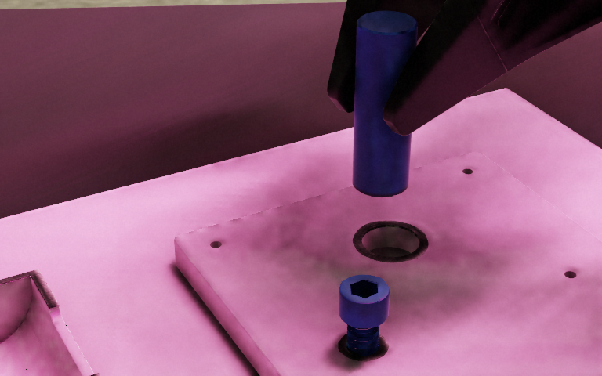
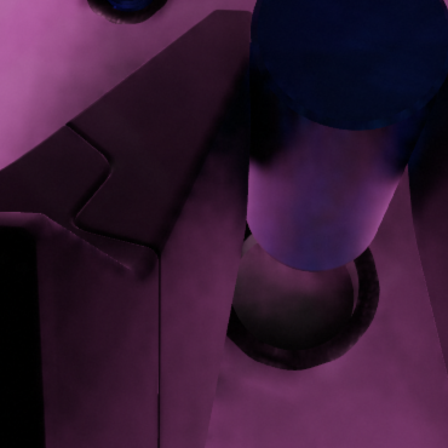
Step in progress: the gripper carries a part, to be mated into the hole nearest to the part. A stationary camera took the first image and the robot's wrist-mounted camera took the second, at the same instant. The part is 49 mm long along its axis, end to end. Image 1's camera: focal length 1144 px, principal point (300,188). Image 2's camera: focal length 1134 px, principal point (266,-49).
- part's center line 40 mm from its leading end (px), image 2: (342,75)

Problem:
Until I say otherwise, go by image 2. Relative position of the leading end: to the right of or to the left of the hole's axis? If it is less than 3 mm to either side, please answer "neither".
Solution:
neither

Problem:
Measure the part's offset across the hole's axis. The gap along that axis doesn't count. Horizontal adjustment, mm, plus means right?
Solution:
-1 mm
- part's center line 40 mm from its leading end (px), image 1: (385,54)
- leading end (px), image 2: (312,203)
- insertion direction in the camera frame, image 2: [-0.02, 0.48, 0.88]
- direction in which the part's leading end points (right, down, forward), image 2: [-0.03, 0.47, 0.88]
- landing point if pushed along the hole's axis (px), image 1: (377,245)
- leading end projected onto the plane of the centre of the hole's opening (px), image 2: (303,248)

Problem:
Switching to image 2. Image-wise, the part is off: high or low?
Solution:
High

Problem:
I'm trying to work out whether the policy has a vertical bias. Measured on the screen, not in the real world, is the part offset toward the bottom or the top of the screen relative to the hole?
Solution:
Top
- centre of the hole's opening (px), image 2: (294,282)
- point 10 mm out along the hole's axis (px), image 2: (297,264)

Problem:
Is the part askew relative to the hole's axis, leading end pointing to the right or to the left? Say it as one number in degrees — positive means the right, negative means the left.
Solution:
0

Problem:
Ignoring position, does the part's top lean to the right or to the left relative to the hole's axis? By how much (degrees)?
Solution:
0°
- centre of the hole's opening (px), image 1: (390,240)
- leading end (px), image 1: (380,183)
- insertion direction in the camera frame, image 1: [0.00, 0.86, 0.52]
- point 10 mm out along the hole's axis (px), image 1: (392,212)
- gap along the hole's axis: 21 mm

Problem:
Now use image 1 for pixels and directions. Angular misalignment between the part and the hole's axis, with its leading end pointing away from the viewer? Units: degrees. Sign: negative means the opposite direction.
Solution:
-1
